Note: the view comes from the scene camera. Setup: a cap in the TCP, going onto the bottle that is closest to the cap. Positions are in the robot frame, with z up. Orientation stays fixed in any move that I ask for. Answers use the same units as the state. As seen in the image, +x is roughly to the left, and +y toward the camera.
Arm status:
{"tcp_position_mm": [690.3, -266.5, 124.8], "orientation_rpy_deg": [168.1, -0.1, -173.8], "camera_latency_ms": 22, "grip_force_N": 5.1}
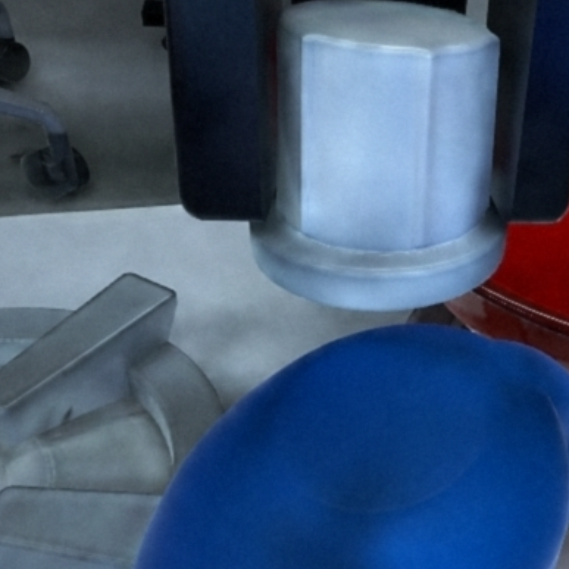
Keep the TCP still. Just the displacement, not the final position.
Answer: [0.0, 0.0, 0.0]
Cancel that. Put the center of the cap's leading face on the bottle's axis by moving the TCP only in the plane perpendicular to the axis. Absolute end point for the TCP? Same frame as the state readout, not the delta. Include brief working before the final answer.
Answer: Now at [690.3, -266.5, 124.8]
Move by [-1.9, 8.5, 0.0]
x: 690.3 - 1.9 = 688.4
y: -266.5 + 8.5 = -258.0
z: 124.8 + 0.0 = 124.8
Answer: [688.4, -258.0, 124.8]
